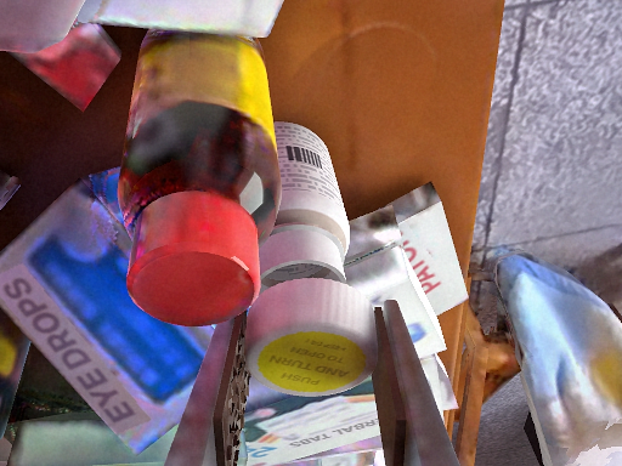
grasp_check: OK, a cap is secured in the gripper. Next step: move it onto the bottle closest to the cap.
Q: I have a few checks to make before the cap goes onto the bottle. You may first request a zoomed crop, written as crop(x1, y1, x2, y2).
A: crop(190, 180, 420, 410)
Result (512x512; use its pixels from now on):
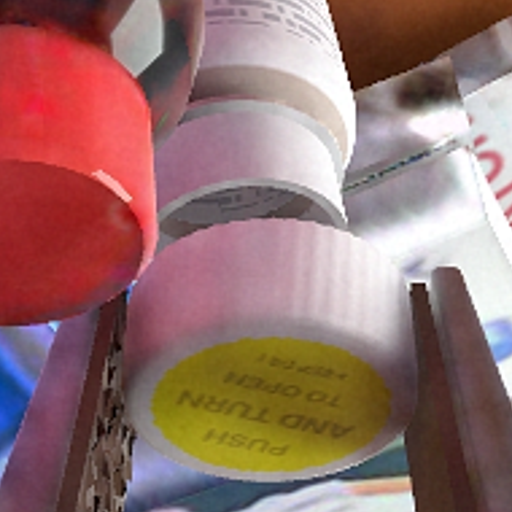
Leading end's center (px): [269, 311]
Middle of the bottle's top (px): [241, 254]
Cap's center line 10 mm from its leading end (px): [270, 375]
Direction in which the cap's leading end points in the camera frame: [-0.01, -0.69, 0.72]
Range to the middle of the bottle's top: 17.8 cm
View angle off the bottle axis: 50°
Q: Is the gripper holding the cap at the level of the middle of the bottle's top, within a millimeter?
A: No
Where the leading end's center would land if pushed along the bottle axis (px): [257, 241]
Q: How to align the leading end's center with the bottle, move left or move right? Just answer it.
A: Left
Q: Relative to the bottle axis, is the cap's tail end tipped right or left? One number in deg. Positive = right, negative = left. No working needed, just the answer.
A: -7
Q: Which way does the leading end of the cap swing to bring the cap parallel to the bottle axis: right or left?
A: Left
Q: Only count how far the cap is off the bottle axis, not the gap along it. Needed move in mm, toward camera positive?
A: -2.2 mm
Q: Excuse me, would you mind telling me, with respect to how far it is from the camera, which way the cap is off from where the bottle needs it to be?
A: Too near the camera
